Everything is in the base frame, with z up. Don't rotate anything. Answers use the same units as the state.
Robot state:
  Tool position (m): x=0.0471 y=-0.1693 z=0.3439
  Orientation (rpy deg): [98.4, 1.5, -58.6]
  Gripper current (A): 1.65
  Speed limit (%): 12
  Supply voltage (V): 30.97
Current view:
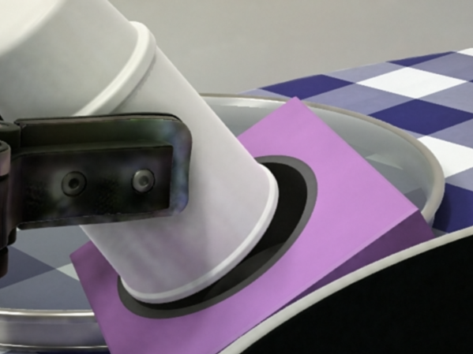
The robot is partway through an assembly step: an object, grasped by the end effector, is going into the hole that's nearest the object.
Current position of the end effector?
x=0.0471 y=-0.1693 z=0.3439
